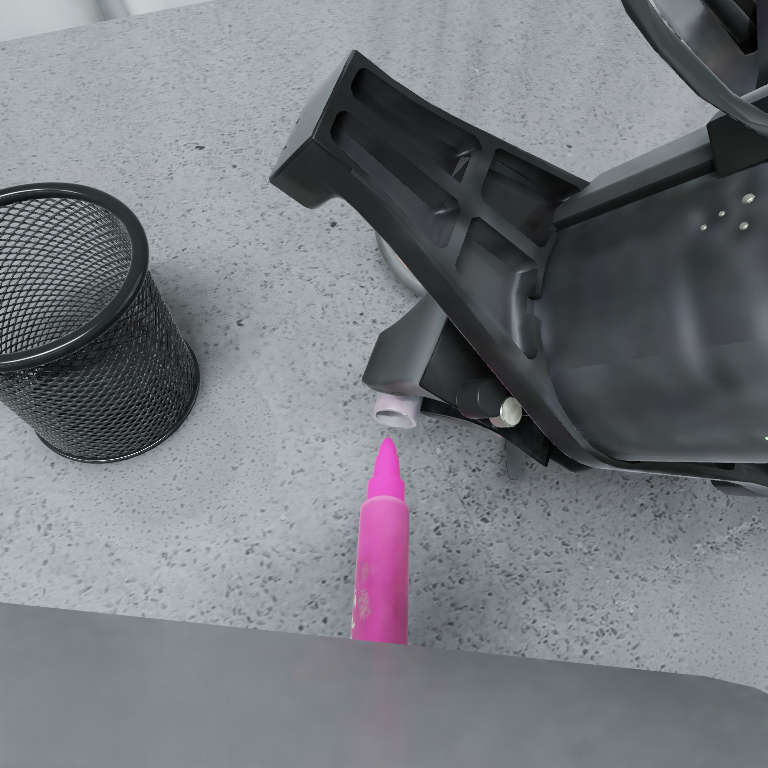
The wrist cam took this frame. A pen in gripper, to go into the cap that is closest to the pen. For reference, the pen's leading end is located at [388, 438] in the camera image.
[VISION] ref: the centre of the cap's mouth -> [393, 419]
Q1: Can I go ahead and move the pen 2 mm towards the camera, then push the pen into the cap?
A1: No. Tilt the pen's rear end 9.9° left and 12.7° away from the camera, pivoting on its leading end. Then make that move, and push it straight in.
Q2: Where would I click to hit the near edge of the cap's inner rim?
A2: [395, 411]
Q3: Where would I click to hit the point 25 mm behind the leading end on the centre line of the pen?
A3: [385, 507]
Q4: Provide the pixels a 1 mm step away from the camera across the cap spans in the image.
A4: 1.2
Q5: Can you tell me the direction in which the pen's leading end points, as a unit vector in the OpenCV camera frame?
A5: [0.04, -0.78, 0.62]
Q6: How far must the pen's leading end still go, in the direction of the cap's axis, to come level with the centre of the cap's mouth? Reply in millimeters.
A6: 6 mm
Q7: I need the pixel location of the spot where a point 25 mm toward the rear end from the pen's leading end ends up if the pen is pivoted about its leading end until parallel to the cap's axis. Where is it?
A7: [369, 510]
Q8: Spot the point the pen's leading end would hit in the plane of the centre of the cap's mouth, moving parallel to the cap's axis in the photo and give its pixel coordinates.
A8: [392, 421]
